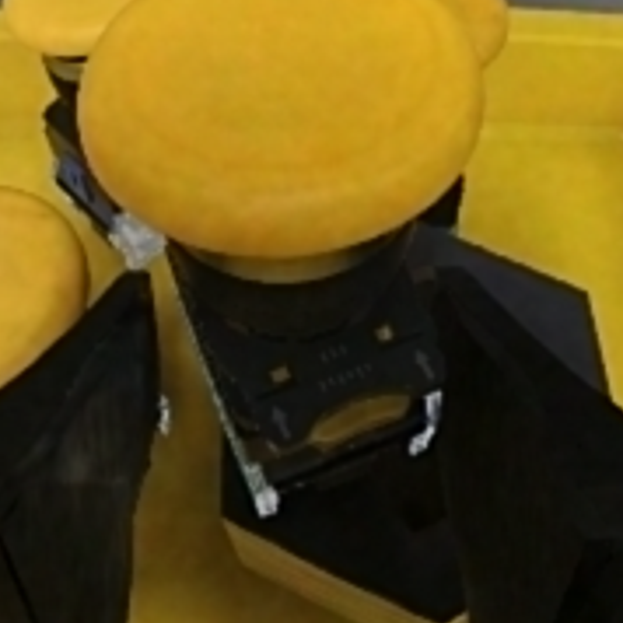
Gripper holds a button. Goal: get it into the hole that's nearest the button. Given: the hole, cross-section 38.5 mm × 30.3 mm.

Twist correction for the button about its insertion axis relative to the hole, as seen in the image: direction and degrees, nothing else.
counterclockwise 9°
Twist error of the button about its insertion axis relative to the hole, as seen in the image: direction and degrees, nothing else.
clockwise 9°
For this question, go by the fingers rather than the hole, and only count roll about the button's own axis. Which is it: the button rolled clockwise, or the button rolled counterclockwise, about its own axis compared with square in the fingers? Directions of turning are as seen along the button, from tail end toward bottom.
counterclockwise
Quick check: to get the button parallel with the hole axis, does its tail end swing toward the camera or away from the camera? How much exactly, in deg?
0°
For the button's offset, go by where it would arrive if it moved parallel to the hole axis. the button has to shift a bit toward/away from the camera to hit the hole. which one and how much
away, 4.4 mm
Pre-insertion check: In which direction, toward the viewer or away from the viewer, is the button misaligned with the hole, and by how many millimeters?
Toward the viewer, 4.4 mm
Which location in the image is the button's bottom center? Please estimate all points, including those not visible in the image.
(306, 399)
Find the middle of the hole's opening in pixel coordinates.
(422, 397)
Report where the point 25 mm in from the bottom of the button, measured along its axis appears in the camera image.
(299, 325)
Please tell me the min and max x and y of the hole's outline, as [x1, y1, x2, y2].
[287, 275, 560, 537]
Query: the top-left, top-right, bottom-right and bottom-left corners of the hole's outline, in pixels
(287, 355), (428, 275), (560, 437), (414, 537)
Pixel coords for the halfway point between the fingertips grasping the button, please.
(303, 317)
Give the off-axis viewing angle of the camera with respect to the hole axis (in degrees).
24
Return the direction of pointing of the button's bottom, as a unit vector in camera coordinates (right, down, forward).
[0.03, 0.62, 0.79]
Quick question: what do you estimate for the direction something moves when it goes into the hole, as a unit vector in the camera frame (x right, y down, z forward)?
[0.02, 0.61, 0.79]
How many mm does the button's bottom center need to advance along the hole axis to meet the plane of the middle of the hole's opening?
4.0 mm
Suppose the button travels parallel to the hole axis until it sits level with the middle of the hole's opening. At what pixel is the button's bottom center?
(306, 408)
